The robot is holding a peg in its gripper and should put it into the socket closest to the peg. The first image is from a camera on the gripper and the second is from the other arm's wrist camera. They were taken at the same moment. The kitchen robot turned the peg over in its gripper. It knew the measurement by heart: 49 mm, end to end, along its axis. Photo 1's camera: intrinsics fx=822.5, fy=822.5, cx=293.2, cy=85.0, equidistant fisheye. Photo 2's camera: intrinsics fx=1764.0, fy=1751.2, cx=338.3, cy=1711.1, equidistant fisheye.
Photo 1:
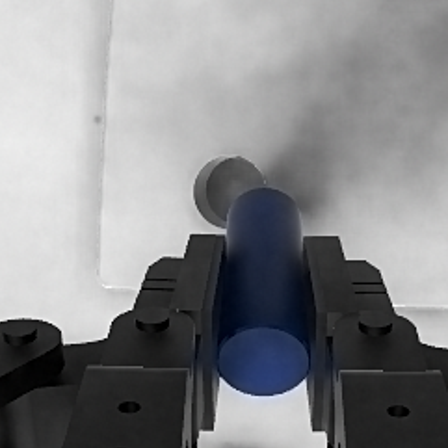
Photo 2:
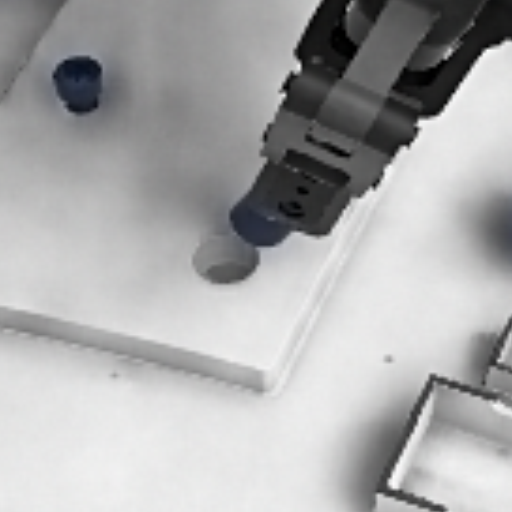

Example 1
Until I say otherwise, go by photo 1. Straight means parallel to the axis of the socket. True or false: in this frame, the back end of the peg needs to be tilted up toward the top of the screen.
True

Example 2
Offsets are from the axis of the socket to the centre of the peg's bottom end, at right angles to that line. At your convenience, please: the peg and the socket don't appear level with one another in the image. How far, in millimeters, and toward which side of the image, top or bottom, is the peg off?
Toward the bottom, 6 mm

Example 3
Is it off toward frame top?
No

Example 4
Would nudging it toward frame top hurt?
No

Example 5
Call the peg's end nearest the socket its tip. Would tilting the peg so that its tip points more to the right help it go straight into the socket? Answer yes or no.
yes

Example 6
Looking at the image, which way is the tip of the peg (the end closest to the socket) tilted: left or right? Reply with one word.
left

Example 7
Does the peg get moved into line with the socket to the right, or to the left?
left

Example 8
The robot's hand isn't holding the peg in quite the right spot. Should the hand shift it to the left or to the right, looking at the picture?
It should shift it to the left.

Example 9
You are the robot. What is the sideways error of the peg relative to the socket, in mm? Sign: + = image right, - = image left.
+9 mm
